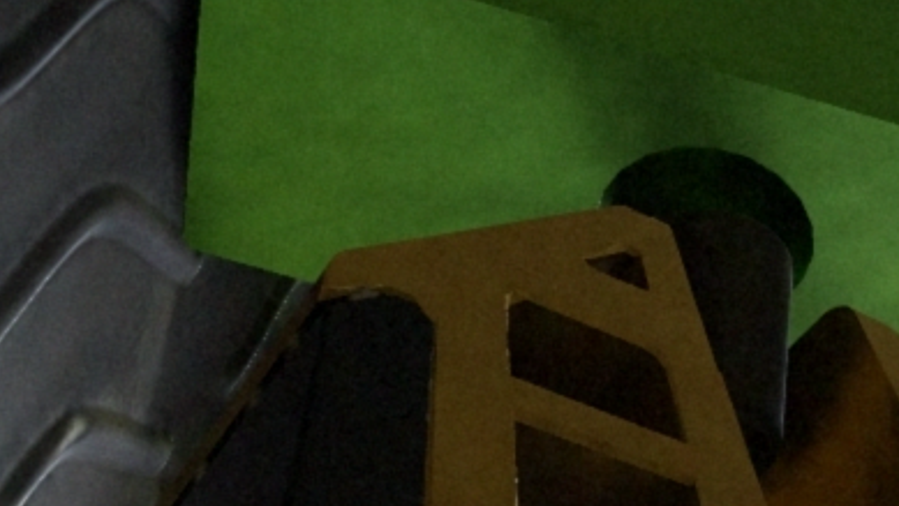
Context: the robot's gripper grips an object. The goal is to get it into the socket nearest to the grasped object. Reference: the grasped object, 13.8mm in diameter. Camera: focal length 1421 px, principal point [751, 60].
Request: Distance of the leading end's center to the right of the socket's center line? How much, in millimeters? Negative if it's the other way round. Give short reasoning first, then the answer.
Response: Leading end at [709, 263], socket at [703, 236]
Gap along the axis ≈ 4.0 mm
Pushed straight in, it lands at [715, 233]
Its miss has a component of 10.8 px right
Scale that way ≈ 11.64 px/mm
Offset = 10.8 / 11.64 = 0.9 mm
Final answer: 0.9
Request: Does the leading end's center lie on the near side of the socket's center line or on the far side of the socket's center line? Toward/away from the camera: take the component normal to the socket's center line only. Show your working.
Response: Leading end at [709, 263], socket at [703, 236]
Gap along the axis ≈ 4.0 mm
Pushed straight in, it lands at [715, 233]
Its miss has a component of 5.9 px to the near side
Scale that way ≈ 9.06 px/mm
Offset = 5.9 / 9.06 = 0.7 mm
Final answer: near side
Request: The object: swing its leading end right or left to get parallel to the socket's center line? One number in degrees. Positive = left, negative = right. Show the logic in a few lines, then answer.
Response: Leading end at [709, 263]
10 mm back along its center line: [703, 360]
If it were straight, that would be at [692, 346]
The difference has a component of 13.2 px right
At about 12.86 px/mm, that's 13.2 / 12.86 = 1.0 mm
Its tail end leans asin(1.0 / 10) = 6° that way, so its leading end points left
Final answer: -6
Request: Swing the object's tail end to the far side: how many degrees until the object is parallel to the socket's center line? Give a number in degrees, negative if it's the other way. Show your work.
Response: If it were straight, the object would be seen about 41° from end-on
It's seen about 49° from end-on
Its tail end leans 49 - 41 = 8° to the far side, so its leading end points to the near side
Final answer: -8
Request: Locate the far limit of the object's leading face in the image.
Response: [697, 316]
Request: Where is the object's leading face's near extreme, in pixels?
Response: [722, 206]
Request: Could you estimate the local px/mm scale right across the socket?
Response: 11.6
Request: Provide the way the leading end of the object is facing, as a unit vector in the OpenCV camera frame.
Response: [0.03, -0.65, 0.76]
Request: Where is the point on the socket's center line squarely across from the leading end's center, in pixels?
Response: [697, 267]
